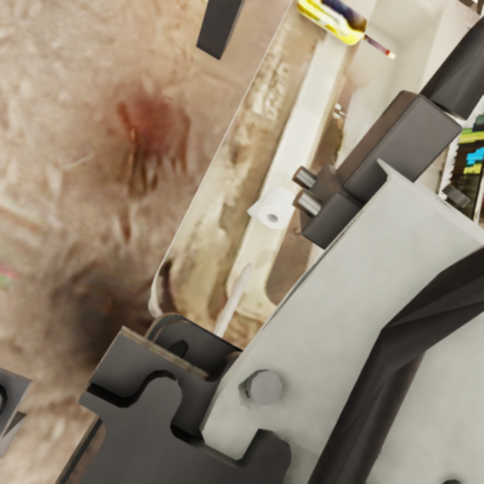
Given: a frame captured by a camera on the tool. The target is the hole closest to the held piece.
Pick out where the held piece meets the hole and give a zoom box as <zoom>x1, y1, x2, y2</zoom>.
<zoom>180, 190, 330, 340</zoom>
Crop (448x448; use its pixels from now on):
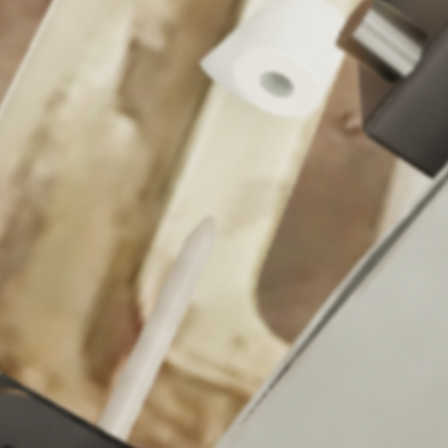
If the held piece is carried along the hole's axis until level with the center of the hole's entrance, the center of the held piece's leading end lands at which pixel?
[272, 94]
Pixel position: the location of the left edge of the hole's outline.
[260, 76]
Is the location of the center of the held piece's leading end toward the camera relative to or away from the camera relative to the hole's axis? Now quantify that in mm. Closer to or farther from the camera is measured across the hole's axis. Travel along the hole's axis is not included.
3.5 mm away
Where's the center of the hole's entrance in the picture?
[276, 84]
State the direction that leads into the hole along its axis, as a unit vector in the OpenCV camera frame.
[0.39, -0.74, 0.54]
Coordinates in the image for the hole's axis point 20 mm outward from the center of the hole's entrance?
[239, 160]
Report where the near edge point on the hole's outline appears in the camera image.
[281, 74]
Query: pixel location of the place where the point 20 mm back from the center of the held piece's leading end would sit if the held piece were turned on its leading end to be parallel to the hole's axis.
[168, 305]
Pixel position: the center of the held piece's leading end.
[212, 216]
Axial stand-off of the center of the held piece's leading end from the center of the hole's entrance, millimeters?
31.4 mm
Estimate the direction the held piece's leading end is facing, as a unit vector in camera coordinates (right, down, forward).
[0.38, -0.76, 0.53]
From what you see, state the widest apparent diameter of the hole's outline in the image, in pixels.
36
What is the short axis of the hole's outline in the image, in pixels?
23
